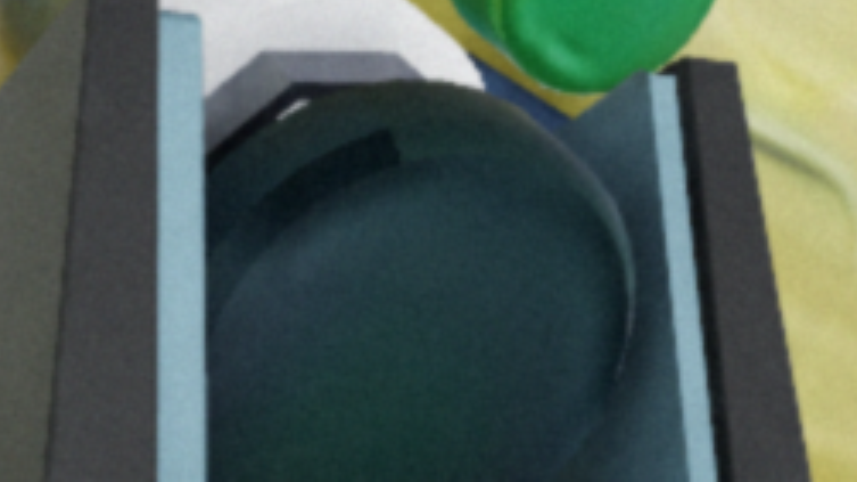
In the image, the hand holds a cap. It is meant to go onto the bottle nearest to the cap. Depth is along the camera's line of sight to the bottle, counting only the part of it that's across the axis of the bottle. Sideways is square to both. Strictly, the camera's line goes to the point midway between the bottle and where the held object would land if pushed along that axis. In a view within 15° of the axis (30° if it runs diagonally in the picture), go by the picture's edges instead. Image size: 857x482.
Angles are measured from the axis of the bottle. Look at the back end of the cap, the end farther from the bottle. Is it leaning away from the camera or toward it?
Toward it

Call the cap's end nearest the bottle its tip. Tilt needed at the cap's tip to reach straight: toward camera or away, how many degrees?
Toward, 6°

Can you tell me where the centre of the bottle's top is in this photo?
(328, 250)

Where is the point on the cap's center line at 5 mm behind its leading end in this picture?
(396, 337)

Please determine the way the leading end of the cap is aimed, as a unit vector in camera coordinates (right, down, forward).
[-0.36, -0.30, 0.88]

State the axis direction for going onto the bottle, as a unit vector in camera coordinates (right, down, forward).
[-0.43, -0.36, 0.82]

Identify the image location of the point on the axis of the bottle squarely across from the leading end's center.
(369, 299)

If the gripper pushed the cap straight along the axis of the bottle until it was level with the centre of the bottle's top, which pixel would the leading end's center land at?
(328, 252)
